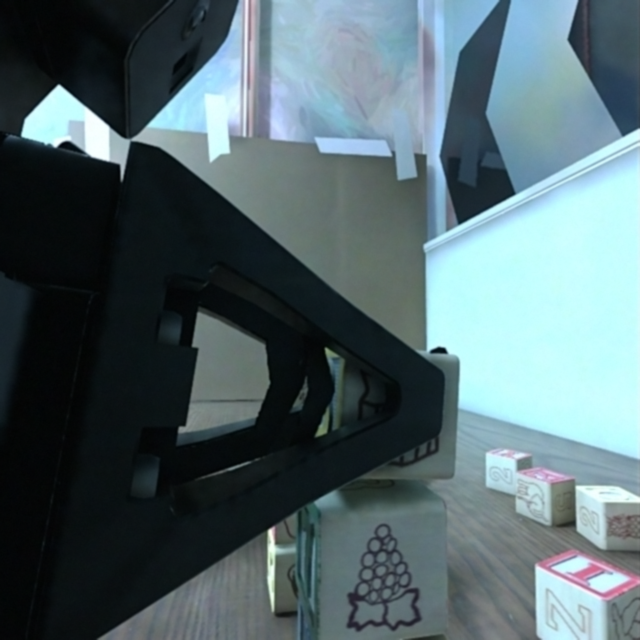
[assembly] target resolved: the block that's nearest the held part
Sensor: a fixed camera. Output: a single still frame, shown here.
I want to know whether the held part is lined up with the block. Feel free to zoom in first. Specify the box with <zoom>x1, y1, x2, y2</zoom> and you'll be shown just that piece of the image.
<zoom>260, 320, 530, 590</zoom>
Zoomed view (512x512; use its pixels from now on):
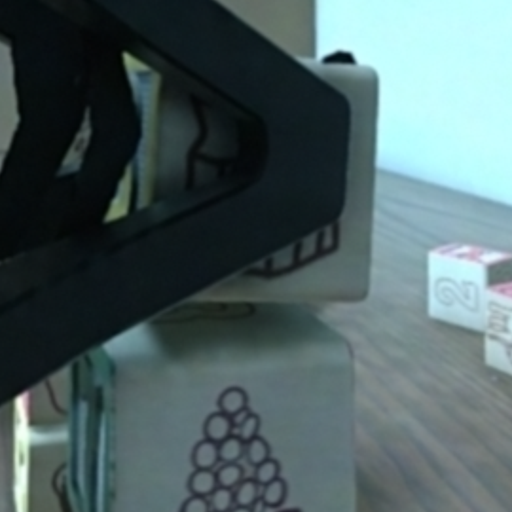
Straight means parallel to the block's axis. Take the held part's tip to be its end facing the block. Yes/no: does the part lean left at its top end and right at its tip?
no
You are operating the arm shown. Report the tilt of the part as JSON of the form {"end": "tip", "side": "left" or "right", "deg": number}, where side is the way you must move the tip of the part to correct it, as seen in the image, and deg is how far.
{"end": "tip", "side": "right", "deg": 4}
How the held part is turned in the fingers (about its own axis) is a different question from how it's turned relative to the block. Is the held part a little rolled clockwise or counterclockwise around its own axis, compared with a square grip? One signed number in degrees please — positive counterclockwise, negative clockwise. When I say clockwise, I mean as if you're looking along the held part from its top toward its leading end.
-8
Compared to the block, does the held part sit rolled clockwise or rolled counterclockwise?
Counterclockwise
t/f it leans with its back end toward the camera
false
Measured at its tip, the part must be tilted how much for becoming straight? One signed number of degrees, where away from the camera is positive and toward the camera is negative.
+3°
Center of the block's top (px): (197, 309)
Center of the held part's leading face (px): (212, 275)
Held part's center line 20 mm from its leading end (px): (222, 128)
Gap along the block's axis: 4.3 mm
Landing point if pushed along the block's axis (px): (212, 307)
